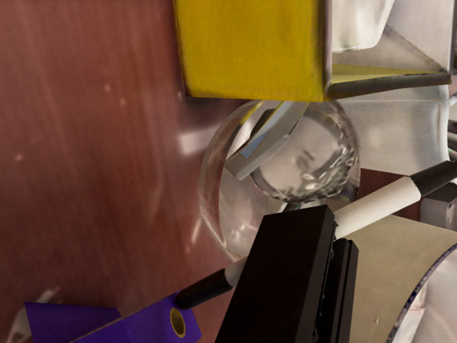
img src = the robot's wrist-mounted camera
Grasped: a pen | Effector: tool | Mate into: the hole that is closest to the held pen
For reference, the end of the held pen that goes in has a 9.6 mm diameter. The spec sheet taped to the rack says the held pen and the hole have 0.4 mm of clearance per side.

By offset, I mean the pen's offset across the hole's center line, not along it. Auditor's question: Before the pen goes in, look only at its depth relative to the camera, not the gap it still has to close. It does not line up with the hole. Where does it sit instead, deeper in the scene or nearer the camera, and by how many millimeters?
Deeper in the scene, 4.6 mm

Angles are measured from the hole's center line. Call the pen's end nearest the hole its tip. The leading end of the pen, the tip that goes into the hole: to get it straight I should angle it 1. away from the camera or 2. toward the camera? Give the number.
2

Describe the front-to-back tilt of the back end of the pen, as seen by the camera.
Leaning toward the camera

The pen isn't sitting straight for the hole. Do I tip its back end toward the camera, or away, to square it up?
Away

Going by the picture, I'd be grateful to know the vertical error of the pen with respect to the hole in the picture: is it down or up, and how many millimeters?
Up, 7.5 mm
